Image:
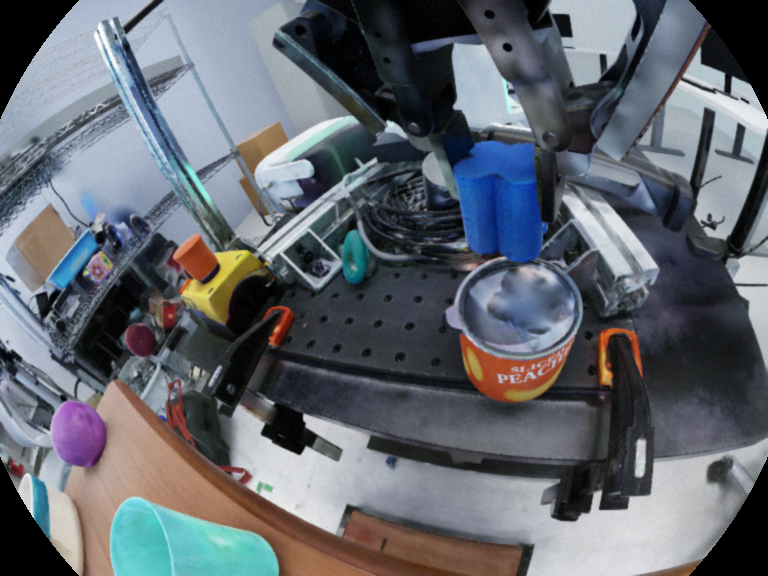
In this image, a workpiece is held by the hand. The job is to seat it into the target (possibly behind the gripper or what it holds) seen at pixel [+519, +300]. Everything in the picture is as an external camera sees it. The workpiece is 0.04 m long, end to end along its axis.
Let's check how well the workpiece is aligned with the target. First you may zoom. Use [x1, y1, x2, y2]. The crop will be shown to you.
[360, 110, 660, 410]
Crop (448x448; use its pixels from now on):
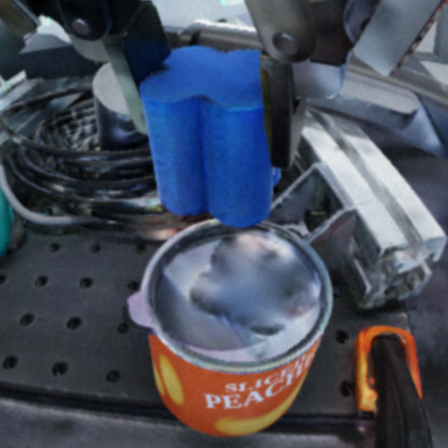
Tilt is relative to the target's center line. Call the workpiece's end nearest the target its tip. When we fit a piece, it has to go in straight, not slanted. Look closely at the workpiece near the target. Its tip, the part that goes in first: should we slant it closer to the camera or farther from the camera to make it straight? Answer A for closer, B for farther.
A
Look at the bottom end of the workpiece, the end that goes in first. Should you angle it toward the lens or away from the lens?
toward
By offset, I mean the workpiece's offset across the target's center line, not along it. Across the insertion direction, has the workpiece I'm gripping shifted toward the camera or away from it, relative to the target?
It has shifted away from the camera.
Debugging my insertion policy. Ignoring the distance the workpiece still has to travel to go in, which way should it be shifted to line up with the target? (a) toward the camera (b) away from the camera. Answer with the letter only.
a
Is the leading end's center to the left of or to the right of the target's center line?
Left
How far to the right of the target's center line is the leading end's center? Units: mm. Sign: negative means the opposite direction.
-6.6
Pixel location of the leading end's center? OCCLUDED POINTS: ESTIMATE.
(221, 183)
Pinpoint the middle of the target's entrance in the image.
(237, 283)
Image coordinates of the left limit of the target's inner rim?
(152, 278)
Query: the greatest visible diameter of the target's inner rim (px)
170 px
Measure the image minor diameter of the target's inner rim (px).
138 px
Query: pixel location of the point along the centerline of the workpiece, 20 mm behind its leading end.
(219, 131)
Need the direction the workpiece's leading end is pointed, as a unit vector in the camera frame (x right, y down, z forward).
[0.31, 0.64, 0.70]
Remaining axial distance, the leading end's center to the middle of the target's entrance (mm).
22.6 mm
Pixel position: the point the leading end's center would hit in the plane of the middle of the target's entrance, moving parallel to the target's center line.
(221, 233)
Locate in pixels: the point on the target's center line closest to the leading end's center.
(241, 233)
